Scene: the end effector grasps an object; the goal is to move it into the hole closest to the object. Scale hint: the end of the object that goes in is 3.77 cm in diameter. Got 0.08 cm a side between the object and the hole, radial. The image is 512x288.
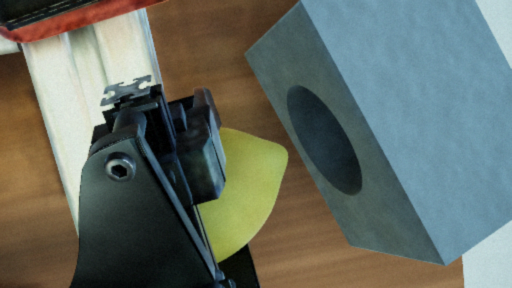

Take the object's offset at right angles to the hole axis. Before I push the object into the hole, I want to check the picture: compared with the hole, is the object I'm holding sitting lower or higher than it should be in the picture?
higher

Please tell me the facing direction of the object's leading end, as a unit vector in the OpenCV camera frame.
[0.89, -0.45, 0.06]

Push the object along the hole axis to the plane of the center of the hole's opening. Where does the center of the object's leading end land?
[320, 131]

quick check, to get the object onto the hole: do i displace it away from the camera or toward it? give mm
away from the camera, 2.8 mm

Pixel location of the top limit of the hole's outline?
[290, 87]

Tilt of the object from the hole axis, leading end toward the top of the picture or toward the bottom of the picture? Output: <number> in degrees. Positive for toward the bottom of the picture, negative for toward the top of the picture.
4

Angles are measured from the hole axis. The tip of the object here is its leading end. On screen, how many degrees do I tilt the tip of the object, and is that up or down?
4°, up

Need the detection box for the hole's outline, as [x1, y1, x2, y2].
[286, 84, 362, 195]

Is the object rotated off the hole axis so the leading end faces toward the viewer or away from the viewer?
Toward

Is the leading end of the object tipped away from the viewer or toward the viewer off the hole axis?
Toward

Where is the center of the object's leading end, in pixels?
[286, 150]

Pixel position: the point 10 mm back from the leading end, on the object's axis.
[257, 165]

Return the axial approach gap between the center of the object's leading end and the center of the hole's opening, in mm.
12.4

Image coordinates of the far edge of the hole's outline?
[305, 151]

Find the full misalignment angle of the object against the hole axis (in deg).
12
